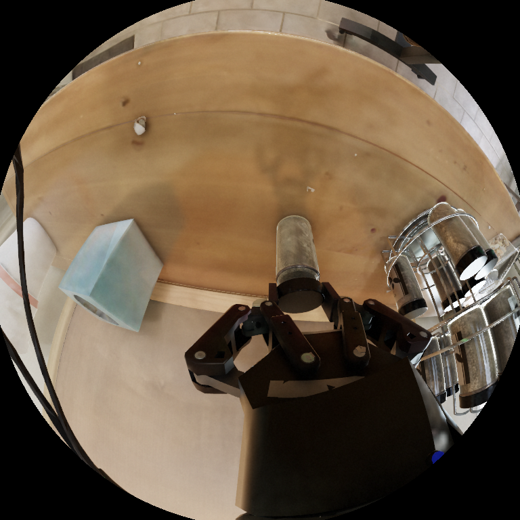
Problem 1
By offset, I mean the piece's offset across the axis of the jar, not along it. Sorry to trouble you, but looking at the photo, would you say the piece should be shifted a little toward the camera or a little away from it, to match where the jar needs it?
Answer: away

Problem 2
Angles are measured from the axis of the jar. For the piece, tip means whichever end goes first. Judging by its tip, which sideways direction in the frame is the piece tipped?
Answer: Left

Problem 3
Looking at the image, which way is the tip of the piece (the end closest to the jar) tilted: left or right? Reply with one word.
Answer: left

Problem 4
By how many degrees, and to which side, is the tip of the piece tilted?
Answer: 4.0° to the left
